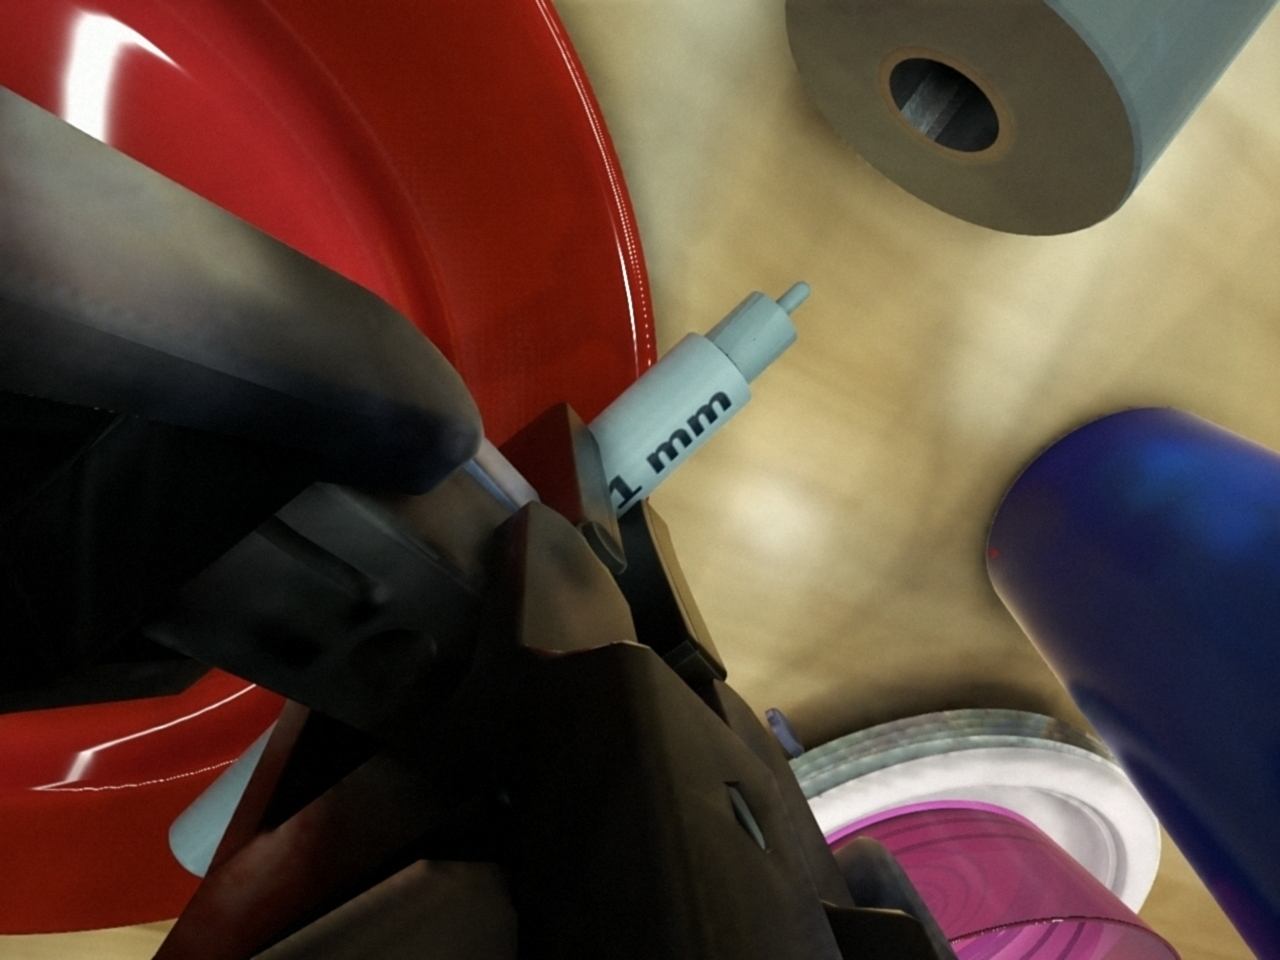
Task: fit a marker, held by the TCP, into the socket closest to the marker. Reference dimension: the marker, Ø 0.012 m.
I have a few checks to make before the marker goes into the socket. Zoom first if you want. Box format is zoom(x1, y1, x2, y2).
zoom(280, 0, 1050, 770)
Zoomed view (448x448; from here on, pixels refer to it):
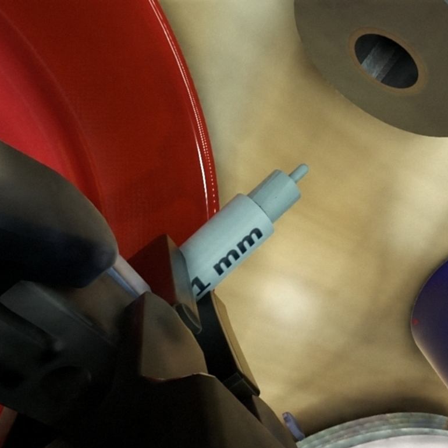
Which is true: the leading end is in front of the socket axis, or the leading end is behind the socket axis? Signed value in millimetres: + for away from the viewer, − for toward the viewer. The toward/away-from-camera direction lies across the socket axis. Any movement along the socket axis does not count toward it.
+5.8
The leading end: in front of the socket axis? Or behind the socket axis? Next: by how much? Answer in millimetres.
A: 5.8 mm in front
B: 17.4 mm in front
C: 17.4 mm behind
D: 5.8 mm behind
D
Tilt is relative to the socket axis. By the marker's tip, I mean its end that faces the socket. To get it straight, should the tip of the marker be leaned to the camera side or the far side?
Lean it 7.4° to the camera side.
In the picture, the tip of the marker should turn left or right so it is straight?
left
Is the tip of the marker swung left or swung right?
It's swung right.
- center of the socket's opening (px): (385, 62)
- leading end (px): (307, 165)
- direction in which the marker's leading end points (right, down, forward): [0.73, -0.68, 0.11]
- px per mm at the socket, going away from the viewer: 2.7
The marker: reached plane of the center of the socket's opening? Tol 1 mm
no
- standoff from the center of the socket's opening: 26.2 mm
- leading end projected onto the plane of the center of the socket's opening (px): (376, 73)
